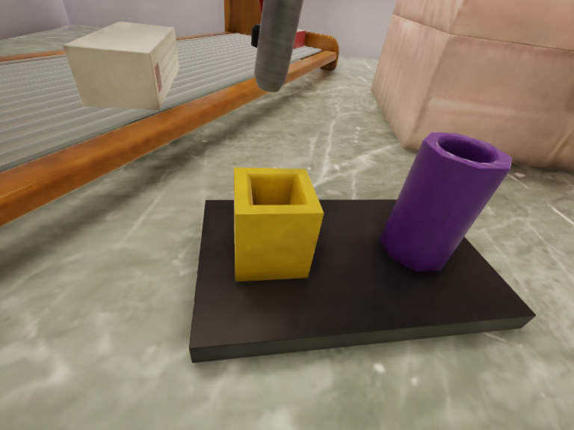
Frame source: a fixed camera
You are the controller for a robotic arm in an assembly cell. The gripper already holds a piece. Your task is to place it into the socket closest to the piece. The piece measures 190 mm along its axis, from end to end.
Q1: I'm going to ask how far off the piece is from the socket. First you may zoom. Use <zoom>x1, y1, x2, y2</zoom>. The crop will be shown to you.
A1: <zoom>110, 0, 430, 320</zoom>
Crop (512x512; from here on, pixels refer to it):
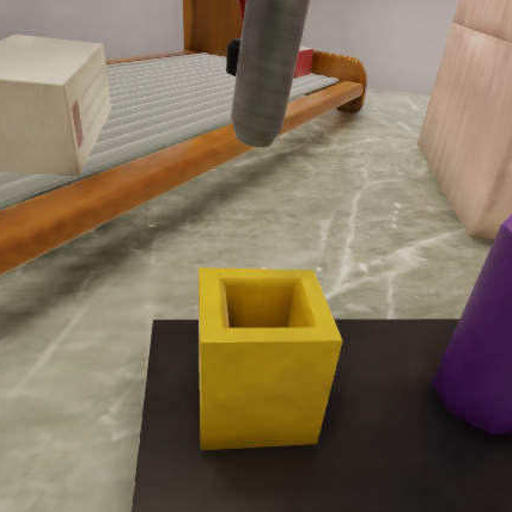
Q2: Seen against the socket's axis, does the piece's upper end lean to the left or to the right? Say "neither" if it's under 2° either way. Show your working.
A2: Bottom at (253, 140)
10 mm back along its center line: (265, 69)
If it were straight, that would be at (258, 66)
The difference has a component of 8.0 px to the right
At about 7.11 px/mm, that's 8.0 / 7.11 = 1.1 mm
Its upper end leans asin(1.1 / 10) = 6° that way, so its bottom points to the left
=> Right
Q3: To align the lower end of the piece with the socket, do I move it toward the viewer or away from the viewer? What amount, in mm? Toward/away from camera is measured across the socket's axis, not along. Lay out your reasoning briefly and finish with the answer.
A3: Bottom at (253, 140), socket at (264, 300)
Gap along the axis ≈ 30.4 mm
Pushed straight in, it lands at (242, 302)
Its miss has a component of 3.8 px toward the viewer
Scale that way ≈ 2.78 px/mm
Offset = 3.8 / 2.78 = 1.4 mm
=> 1.4 mm away
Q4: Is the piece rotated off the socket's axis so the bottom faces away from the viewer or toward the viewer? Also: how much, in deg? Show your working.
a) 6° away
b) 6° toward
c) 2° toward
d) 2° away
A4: If it were straight, the piece would be seen about 75° from end-on
It's seen about 69° from end-on
Its upper end leans 75 - 69 = 6° toward the viewer, so its bottom points away from the viewer
=> a
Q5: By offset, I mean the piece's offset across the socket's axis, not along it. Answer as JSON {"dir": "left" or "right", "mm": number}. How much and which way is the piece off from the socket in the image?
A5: {"dir": "left", "mm": 4.3}
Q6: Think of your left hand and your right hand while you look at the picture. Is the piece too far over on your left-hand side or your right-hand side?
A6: It's too far over on the left-hand side.
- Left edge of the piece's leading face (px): (231, 135)
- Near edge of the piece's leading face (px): (251, 149)
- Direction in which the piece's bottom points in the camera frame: [-0.22, 0.69, 0.69]
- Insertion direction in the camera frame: [-0.11, 0.78, 0.62]
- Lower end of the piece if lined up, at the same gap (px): (281, 141)
